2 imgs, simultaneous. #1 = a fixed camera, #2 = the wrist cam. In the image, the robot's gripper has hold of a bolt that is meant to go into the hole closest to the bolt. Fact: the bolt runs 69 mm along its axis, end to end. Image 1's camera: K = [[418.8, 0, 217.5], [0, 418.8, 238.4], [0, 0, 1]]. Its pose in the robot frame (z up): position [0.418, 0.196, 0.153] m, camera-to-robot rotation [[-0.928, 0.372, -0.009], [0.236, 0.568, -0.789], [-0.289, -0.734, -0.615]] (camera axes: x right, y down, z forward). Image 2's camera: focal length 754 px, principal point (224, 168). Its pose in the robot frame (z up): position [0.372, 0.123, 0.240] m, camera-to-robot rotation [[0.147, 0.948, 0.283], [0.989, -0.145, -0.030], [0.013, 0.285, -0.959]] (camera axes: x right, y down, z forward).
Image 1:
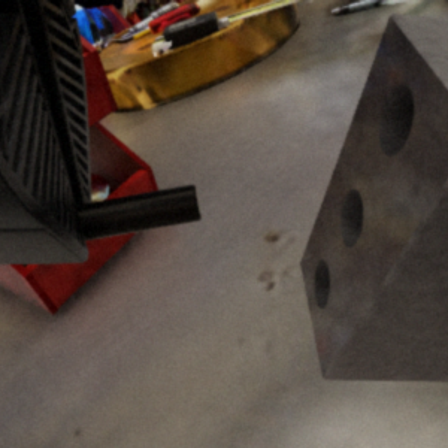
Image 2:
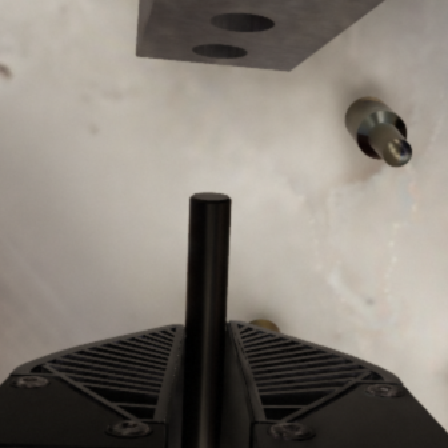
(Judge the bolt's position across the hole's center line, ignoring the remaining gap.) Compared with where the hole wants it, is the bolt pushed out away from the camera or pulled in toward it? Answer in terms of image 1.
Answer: Pushed out
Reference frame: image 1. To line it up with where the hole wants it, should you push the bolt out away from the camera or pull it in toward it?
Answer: Pull in
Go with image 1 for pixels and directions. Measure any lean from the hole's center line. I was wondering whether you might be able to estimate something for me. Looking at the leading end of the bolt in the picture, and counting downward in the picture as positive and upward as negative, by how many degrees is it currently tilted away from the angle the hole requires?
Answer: -12.6°
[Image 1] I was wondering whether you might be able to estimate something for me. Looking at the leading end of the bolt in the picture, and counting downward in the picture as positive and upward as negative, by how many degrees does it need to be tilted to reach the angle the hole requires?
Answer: +12.6°
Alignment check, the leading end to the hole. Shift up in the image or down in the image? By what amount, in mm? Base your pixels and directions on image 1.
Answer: 2.0 mm down
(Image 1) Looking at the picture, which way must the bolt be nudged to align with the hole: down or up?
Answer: Down
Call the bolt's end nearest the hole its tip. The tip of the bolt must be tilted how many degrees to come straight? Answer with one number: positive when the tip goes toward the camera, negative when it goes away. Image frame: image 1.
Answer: -7.4°
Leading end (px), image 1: (199, 202)
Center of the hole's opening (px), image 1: (351, 218)
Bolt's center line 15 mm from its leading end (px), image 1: (134, 213)
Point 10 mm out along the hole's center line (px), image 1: (307, 216)
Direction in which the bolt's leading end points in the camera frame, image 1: [0.98, -0.17, -0.07]
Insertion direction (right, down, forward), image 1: [1.00, 0.04, 0.08]
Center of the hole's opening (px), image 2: (242, 22)
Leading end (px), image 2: (210, 196)
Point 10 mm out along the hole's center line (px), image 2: (239, 73)
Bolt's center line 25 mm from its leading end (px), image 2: (205, 319)
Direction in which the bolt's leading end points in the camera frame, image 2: [0.04, -0.99, -0.17]
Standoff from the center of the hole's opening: 34.2 mm
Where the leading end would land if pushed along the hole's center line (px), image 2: (220, 22)
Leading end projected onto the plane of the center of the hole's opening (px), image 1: (345, 209)
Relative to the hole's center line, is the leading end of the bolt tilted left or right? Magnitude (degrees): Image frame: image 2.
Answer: 0.9 deg left
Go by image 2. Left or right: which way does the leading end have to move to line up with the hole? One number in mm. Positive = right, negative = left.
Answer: 4.2
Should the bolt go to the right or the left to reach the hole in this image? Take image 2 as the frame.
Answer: The right
